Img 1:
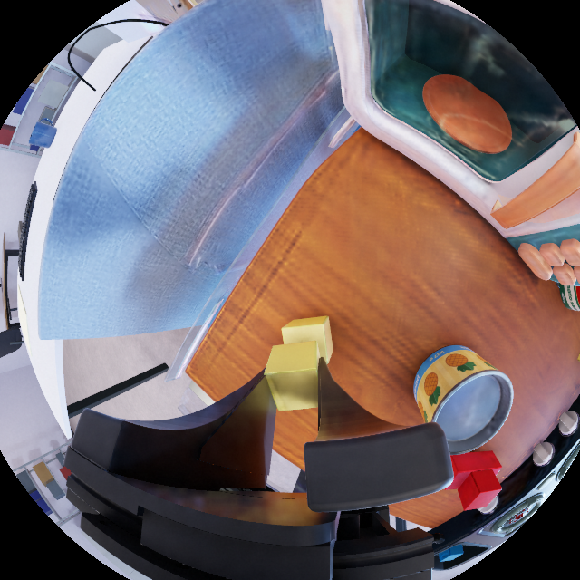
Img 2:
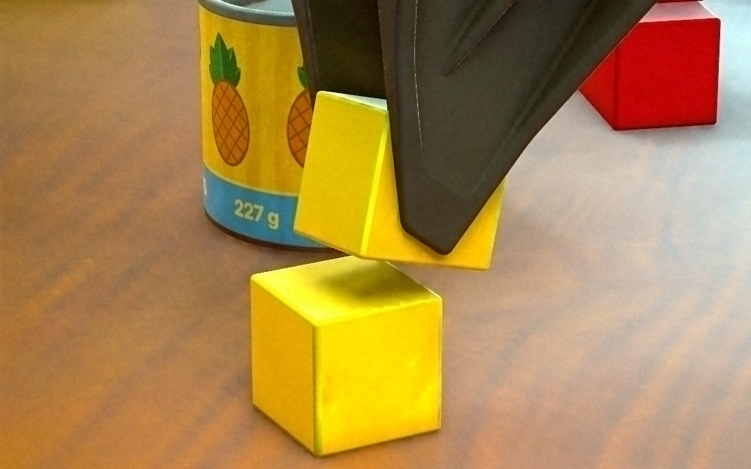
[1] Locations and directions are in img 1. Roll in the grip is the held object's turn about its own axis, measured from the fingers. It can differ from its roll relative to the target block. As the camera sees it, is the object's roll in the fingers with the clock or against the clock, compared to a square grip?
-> against the clock
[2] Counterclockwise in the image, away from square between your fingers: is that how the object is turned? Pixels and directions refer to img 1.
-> Yes
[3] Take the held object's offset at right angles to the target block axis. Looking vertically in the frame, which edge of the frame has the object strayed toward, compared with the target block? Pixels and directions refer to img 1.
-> The bottom edge
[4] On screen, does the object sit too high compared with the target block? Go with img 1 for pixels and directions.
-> No
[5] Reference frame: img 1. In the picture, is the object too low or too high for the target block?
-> It's too low in the picture.
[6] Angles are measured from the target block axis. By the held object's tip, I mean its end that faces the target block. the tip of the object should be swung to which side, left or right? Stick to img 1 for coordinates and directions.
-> right
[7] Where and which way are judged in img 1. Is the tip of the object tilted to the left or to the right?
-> The tip is tilted to the left.
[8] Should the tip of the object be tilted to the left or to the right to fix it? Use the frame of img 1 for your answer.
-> The tip should be tilted to the right.
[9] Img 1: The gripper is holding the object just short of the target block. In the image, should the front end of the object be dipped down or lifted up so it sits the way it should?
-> down
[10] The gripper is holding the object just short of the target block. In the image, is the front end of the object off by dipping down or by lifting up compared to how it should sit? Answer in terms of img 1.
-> up
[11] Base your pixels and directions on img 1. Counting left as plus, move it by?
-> -2.1 mm
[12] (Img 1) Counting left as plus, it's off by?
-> 2.1 mm
